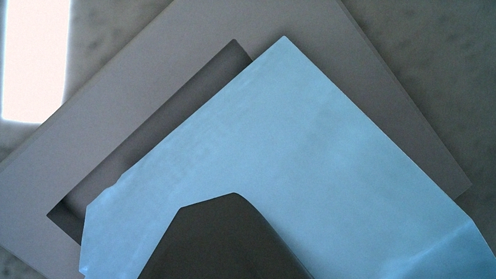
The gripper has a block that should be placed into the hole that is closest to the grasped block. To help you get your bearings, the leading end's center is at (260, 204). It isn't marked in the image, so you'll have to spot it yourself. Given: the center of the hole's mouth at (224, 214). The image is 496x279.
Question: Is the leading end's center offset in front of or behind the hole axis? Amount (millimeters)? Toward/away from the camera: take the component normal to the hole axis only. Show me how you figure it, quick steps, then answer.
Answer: Leading end at (260, 204), hole at (224, 214)
Gap along the axis ≈ 7.5 mm
Pushed straight in, it lands at (255, 191)
Its miss has a component of 12.7 px toward the viewer
Scale that way ≈ 3.34 px/mm
Offset = 12.7 / 3.34 = 3.8 mm
Answer: in front, 3.8 mm
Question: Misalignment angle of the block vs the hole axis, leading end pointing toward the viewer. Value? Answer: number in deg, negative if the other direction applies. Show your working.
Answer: If it were straight, the block would be seen about 31° from end-on
It's seen about 38° from end-on
Its back end leans 38 - 31 = 7° away from the viewer, so its leading end points toward the viewer
Answer: 7
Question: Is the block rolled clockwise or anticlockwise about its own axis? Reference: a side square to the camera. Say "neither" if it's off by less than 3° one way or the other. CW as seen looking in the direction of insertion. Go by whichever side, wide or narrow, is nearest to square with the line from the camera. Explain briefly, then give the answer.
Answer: Across its leading end, its midline runs from (171, 272) to (357, 130)
Square to the camera, that would run from (147, 245) to (372, 163)
So it's rolled about 22° anticlockwise
Answer: anticlockwise
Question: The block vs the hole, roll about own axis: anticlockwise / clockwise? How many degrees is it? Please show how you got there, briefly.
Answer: Across its leading end, its midline runs from (171, 272) to (357, 130)
Matched to the hole, that would run from (172, 273) to (357, 129)
So it's rolled about 1° clockwise
Answer: clockwise, 1°
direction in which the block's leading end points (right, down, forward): [-0.19, -0.46, 0.87]
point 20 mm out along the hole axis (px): (235, 259)
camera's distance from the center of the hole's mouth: 12.2 cm
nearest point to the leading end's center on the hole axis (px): (228, 229)
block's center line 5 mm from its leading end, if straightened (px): (265, 214)
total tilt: 7°
